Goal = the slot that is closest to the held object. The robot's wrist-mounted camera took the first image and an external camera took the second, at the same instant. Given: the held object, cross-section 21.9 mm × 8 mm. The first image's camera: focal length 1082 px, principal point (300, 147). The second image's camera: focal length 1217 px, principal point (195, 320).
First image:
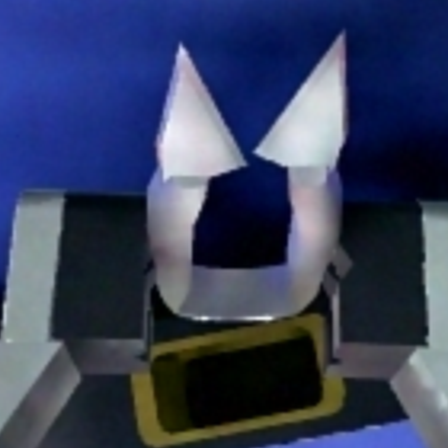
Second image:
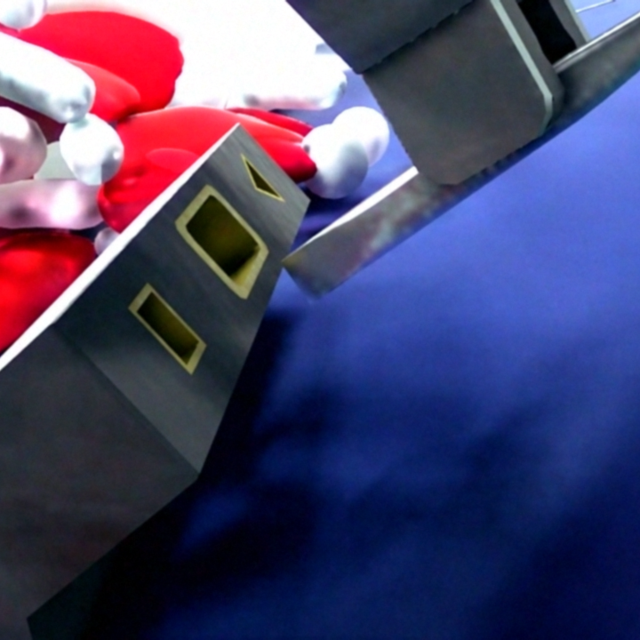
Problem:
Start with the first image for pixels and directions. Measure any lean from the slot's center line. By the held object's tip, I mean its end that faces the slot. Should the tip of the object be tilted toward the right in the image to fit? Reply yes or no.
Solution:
yes
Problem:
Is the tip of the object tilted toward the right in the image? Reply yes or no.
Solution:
no
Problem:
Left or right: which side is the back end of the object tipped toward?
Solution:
Right
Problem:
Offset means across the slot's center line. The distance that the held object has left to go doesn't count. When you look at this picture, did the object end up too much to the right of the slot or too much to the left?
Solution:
right
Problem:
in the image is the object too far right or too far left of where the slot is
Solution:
too far right
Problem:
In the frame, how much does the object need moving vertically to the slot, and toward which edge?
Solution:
12.8 mm, toward the bottom edge
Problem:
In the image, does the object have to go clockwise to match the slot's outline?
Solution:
No.
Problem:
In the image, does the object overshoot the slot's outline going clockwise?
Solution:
Yes.
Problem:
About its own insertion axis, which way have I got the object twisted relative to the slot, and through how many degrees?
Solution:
Clockwise, through 9.5 degrees.
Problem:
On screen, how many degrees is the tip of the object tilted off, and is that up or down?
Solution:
5.0°, down
